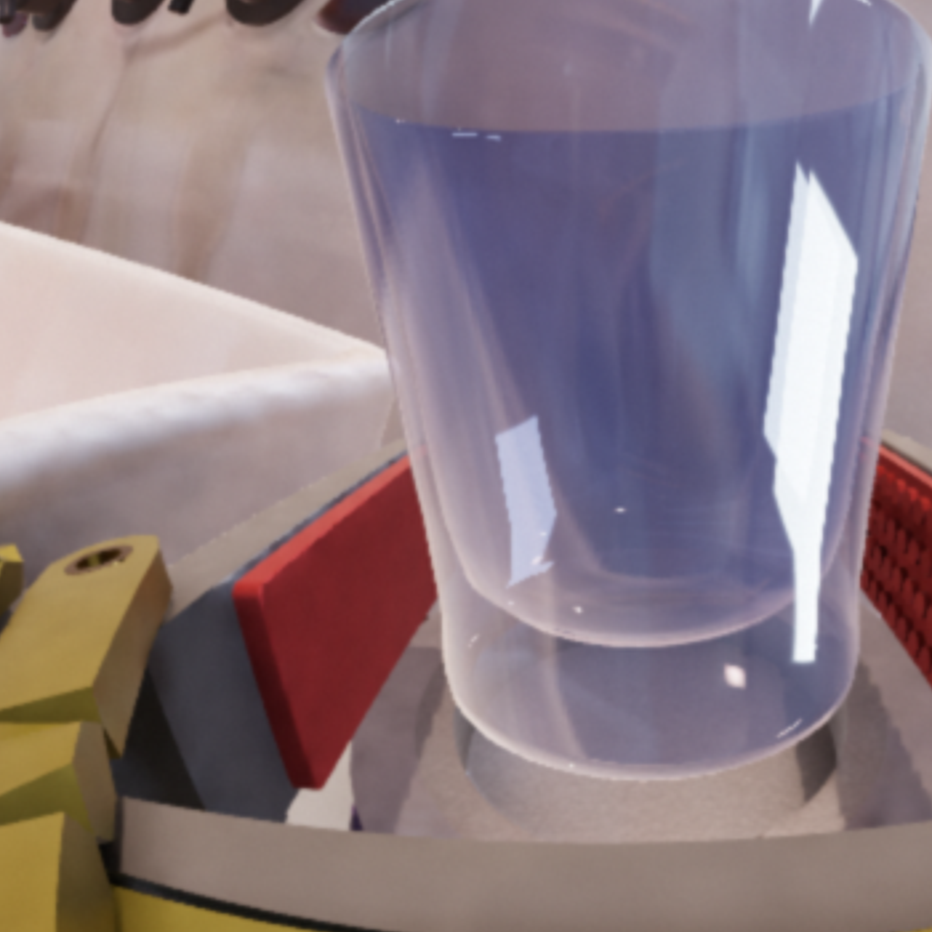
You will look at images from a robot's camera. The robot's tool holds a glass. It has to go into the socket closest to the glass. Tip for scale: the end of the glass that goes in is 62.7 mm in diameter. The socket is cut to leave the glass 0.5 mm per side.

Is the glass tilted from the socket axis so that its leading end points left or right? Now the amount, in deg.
0 deg
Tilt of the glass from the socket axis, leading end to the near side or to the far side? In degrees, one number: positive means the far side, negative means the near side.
-7
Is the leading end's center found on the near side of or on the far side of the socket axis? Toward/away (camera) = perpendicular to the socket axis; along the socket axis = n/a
far side
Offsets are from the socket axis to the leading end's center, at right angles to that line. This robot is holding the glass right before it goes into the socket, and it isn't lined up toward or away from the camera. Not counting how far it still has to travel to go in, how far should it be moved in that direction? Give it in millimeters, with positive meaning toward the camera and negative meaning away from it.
+1.2 mm
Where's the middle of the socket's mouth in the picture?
(649, 695)
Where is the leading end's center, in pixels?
(650, 651)
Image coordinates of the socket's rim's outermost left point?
(457, 696)
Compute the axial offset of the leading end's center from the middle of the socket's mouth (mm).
8.1
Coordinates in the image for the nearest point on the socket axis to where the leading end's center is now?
(648, 656)
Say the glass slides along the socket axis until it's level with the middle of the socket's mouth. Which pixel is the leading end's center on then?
(651, 690)
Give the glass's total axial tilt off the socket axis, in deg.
7
